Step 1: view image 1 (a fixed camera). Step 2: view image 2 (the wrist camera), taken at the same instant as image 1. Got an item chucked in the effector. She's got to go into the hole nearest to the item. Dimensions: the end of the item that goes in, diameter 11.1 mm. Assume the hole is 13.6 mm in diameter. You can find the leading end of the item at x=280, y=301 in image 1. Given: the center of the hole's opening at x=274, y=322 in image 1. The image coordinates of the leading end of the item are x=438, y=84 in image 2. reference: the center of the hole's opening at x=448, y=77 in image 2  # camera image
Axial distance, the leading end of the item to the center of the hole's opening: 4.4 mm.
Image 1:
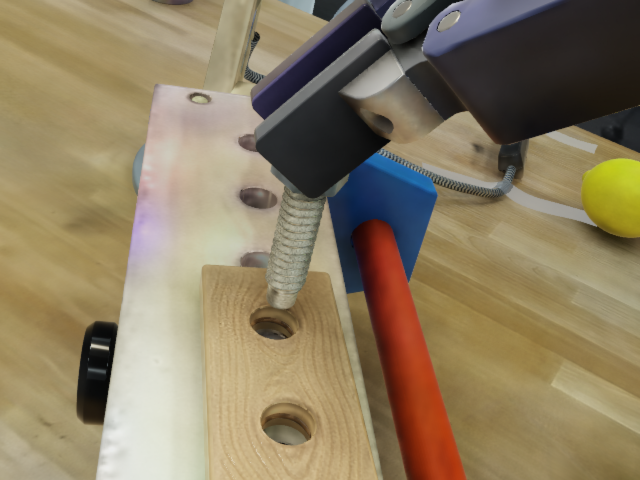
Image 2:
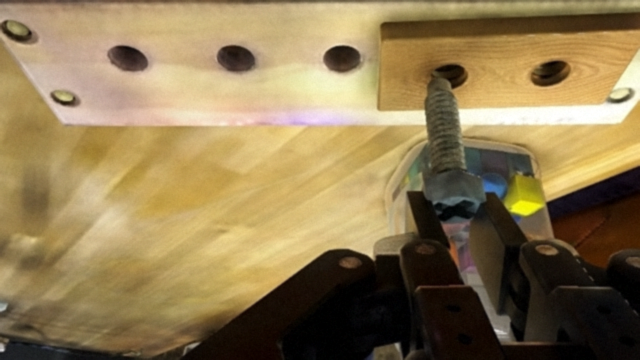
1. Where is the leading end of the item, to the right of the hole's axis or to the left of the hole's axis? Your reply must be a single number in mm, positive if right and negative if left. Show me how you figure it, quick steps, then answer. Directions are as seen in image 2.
Leading end at x=438, y=84, hole at x=448, y=77
Gap along the axis ≈ 4.4 mm
Pushed straight in, it lands at x=437, y=75
Its miss has a component of 10.9 px left
Scale that way ≈ 2.84 px/mm
Offset = 10.9 / 2.84 = 3.8 mm
Answer: -3.8
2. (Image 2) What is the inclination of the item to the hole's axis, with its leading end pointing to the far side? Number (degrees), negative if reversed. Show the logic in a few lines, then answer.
If it were straight, the item would be seen about 51° from end-on
It's seen about 50° from end-on
Its back end leans 51 - 50 = 1° to the near side, so its leading end points to the far side
Answer: +1
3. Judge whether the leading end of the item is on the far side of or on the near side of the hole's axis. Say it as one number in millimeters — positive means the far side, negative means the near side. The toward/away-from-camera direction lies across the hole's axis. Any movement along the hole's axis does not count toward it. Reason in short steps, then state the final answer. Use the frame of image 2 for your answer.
Image 2: leading end at x=438, y=84, hole at x=448, y=77
Image 1: leading end at x=280, y=301, hole at x=274, y=322
Let g be the gap along the axis, d the offset away from image 2's camera, and s the offset to the right in image 2
s ≈ -3.8 mm
In image 2 it looks 1.8 mm out along the axis: 0.77 g + 0.64 d + 0.01 s = 1.8
In image 1 it looks 6.3 mm out along the axis: 0.75 g - 0.3 d - 0.59 s = 6.3
Solving: g = 4.4 mm, d = -2.5 mm
Answer: -2.5
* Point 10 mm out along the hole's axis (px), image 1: x=279, y=295
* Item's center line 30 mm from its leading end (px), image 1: x=300, y=214
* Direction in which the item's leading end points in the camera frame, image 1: [-0.20, 0.81, 0.55]
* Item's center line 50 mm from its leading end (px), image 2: x=452, y=208
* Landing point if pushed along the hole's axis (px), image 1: x=277, y=312
